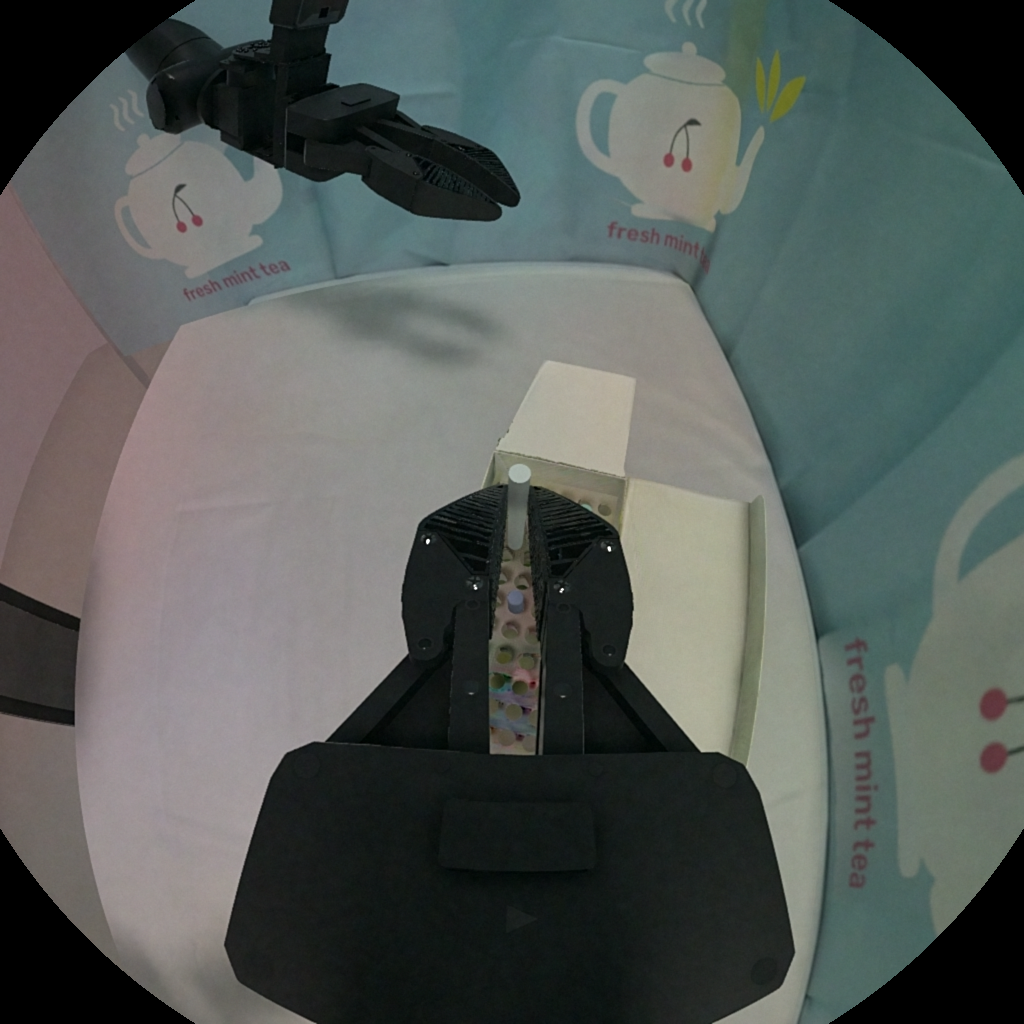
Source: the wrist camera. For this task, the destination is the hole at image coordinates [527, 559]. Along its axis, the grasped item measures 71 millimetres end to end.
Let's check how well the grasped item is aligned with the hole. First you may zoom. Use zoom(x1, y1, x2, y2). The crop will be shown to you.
zoom(460, 510, 560, 610)
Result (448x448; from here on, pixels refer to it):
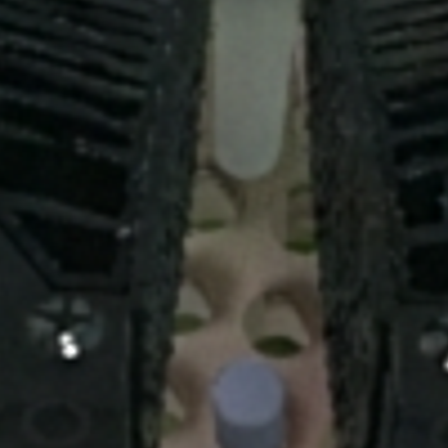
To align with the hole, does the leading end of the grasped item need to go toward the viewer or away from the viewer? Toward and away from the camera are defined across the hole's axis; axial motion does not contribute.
toward
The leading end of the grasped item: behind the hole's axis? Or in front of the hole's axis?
behind
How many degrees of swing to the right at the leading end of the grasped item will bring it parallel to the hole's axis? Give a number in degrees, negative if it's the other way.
+1.8
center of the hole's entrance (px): (304, 220)
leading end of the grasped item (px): (246, 149)
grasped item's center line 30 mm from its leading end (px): (253, 40)
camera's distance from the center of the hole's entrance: 22.8 cm
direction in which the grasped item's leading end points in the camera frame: [-0.02, 0.45, 0.89]
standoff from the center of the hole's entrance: 8.8 mm
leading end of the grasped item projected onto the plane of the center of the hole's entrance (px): (247, 175)
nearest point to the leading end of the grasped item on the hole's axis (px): (305, 195)
